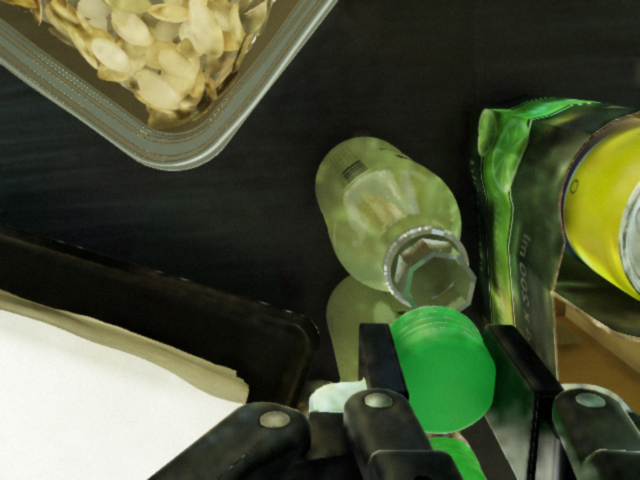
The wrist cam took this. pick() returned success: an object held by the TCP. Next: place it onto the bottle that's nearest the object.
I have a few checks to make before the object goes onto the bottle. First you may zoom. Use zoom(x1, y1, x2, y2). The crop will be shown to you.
zoom(310, 210, 580, 480)
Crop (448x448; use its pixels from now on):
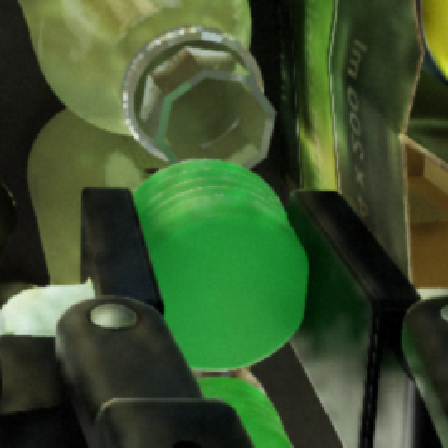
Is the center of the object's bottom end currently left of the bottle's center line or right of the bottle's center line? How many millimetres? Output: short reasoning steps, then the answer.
Leading end at (198, 233), bottle at (216, 127)
Gap along the axis ≈ 20.5 mm
Pushed straight on, it lands at (170, 184)
Its miss has a component of 42.9 px left
Scale that way ≈ 5.93 px/mm
Offset = 42.9 / 5.93 = 7.2 mm
Answer: left, 7.2 mm
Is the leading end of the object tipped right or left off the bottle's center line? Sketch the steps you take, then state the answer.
Leading end at (198, 233)
10 mm back along its center line: (210, 265)
If it were straight, that would be at (214, 262)
The difference has a component of 3.5 px left
At about 6.94 px/mm, that's 3.5 / 6.94 = 0.5 mm
Its tail end leans asin(0.5 / 10) = 3° that way, so its leading end points right
Answer: right
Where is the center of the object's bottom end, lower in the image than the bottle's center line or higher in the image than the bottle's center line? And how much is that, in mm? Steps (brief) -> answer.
Leading end at (198, 233), bottle at (216, 127)
Gap along the axis ≈ 20.5 mm
Pushed straight on, it lands at (170, 184)
Its miss has a component of 55.8 px down in the image
Scale that way ≈ 5.68 px/mm
Offset = 55.8 / 5.68 = 9.8 mm
Answer: lower, 9.8 mm
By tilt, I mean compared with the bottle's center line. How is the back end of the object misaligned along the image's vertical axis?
Tilted down
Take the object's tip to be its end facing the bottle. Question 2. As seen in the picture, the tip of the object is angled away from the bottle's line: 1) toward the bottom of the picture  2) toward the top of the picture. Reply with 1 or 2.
2
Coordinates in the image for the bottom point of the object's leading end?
(194, 309)
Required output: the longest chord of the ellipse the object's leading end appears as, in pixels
170 px
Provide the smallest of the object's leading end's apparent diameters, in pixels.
151 px
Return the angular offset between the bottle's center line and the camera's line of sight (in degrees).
23°
